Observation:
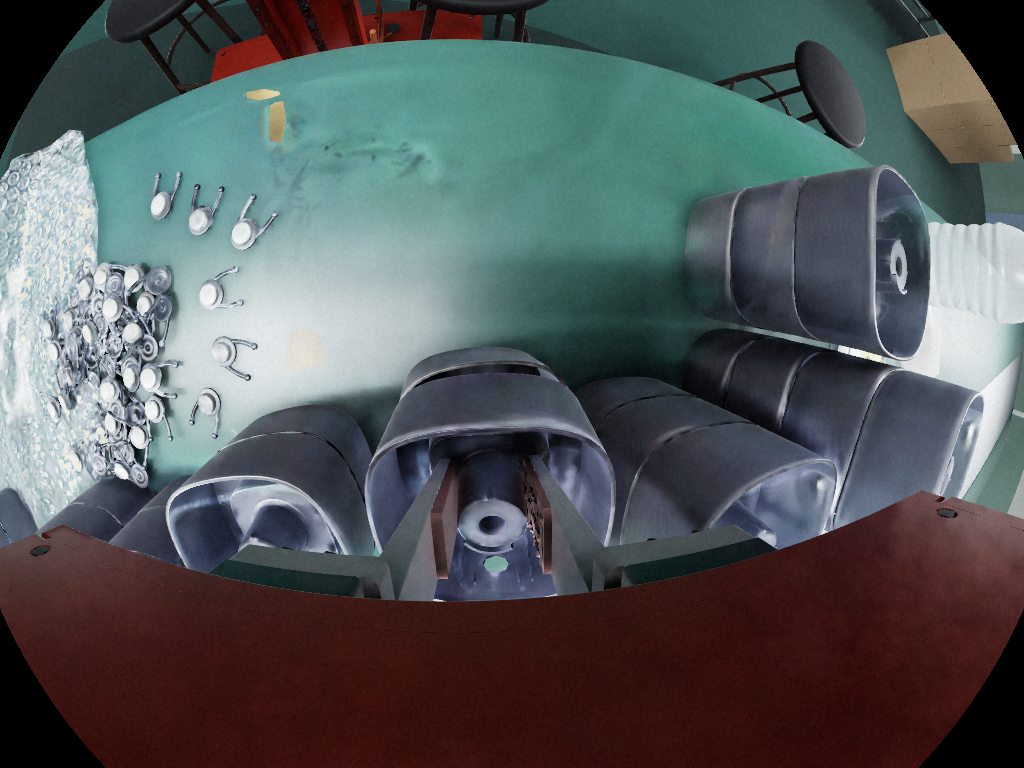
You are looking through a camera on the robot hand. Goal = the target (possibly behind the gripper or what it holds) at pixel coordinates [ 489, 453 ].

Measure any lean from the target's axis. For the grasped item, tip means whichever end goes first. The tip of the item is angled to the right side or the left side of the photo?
It is angled to the right side.

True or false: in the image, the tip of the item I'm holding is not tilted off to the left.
True

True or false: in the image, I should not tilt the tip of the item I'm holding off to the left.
False

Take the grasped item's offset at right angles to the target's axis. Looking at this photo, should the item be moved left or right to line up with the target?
It should be moved right.

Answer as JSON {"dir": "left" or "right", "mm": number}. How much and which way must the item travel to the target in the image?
{"dir": "right", "mm": 1}

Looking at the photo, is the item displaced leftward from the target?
Yes

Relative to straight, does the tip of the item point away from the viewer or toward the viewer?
toward

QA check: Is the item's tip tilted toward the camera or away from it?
The tip is tilted 6° toward the camera.

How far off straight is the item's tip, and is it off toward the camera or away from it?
6°, toward the camera
